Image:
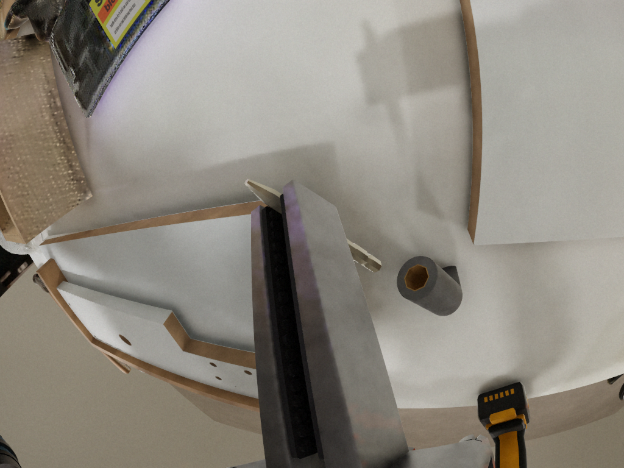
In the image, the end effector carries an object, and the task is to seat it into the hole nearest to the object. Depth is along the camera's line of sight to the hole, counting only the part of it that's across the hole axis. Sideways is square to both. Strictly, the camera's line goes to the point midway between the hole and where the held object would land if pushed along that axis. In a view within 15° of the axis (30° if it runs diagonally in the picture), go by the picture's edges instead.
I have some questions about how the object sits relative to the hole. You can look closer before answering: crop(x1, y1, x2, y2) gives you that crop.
crop(320, 180, 460, 320)
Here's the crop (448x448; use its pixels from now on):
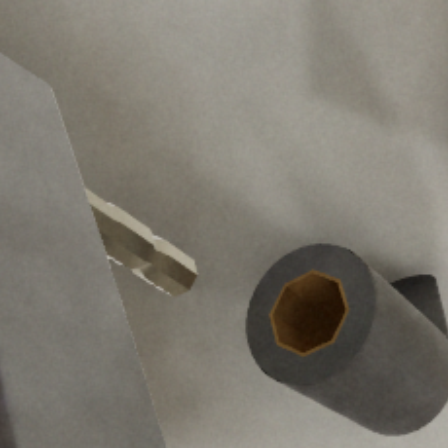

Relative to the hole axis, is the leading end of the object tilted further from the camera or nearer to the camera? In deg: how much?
4° further

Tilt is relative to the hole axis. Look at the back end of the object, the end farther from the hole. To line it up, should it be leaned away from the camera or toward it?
Away

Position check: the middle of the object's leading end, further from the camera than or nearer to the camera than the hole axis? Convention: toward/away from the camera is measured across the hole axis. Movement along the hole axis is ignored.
Further

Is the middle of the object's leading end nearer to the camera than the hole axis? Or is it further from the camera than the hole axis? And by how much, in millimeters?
13 mm further
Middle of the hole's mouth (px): [308, 312]
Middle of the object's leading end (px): [178, 275]
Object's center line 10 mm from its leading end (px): [141, 251]
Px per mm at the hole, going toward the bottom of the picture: 6.9
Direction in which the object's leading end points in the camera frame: [0.67, 0.41, 0.62]
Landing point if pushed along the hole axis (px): [229, 306]
